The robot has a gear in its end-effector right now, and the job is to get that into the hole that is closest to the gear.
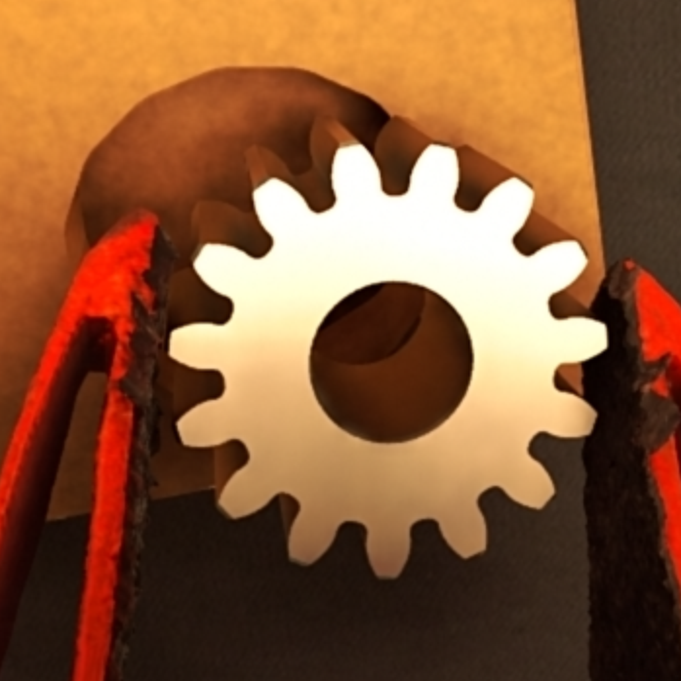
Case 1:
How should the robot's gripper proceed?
Tilt the gear's back end 3° left and 14° away from the camera, pivoting on its leading end. Move the gear 10.7 mm left and 4.7 mm towards the camera. Then slide it straight in.
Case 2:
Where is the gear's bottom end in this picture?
(358, 298)
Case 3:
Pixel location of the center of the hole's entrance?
(257, 244)
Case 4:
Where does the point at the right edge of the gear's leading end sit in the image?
(540, 268)
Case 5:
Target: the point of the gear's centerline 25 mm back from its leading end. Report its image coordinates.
(391, 361)
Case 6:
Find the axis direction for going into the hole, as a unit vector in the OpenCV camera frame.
[-0.10, -0.34, 0.94]
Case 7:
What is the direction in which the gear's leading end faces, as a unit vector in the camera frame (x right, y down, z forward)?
[-0.12, -0.09, 0.99]
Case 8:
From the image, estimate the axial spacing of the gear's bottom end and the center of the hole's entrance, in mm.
8.1 mm
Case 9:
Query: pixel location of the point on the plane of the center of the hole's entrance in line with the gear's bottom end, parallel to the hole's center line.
(351, 266)
